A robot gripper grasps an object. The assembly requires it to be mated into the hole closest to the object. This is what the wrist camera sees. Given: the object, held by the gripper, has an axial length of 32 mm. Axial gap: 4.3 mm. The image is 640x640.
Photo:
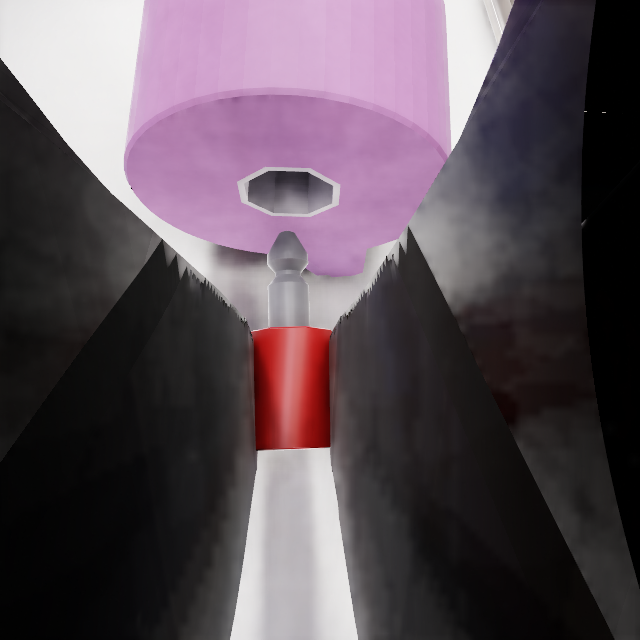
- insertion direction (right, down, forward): [0.02, -0.95, 0.30]
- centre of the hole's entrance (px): (289, 193)
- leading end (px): (286, 232)
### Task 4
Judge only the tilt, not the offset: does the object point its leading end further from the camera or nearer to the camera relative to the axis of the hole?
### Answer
nearer
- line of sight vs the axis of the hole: 61.7°
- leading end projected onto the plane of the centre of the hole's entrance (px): (288, 206)
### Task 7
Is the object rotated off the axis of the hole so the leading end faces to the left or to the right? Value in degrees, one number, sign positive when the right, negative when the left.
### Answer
-3.9
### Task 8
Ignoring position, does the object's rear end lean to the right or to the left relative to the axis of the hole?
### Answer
right
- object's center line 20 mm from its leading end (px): (290, 366)
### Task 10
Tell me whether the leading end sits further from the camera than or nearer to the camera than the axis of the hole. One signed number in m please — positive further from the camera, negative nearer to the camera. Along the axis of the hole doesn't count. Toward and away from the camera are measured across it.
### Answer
0.0038
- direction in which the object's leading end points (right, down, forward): [-0.03, -0.98, 0.18]
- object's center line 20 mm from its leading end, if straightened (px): (281, 363)
